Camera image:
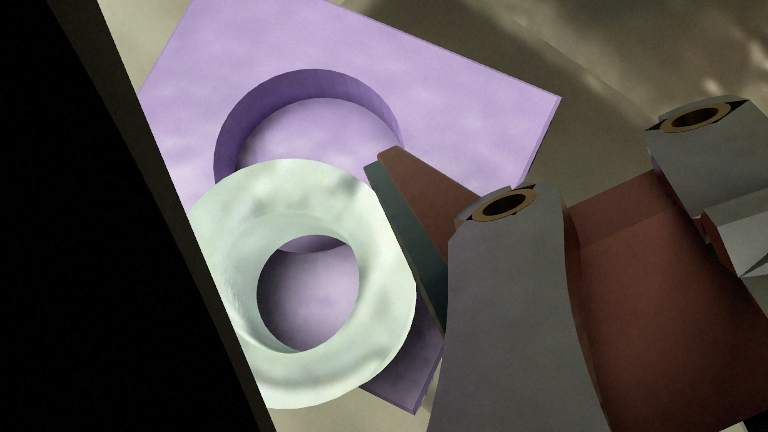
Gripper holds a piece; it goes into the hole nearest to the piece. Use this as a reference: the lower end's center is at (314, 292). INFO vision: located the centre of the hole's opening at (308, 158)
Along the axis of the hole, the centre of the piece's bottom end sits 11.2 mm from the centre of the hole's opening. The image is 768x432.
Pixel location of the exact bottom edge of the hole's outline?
(306, 253)

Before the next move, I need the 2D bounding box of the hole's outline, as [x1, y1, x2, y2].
[213, 69, 404, 252]

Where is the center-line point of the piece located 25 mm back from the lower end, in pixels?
(289, 281)

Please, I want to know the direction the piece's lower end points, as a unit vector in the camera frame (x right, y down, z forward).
[0.06, 0.17, 0.98]

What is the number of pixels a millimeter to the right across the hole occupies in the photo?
4.7

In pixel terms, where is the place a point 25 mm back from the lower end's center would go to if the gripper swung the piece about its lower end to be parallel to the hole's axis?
(290, 270)

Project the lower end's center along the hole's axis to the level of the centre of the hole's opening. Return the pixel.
(323, 300)

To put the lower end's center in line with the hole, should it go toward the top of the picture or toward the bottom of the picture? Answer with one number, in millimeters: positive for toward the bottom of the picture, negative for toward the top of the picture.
-30

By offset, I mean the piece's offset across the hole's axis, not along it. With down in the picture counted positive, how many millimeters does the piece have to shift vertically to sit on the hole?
-30 mm

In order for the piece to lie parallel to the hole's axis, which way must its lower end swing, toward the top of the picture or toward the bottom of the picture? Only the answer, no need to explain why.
Down

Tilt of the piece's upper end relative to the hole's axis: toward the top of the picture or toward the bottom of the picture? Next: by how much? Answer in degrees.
Down, 4°
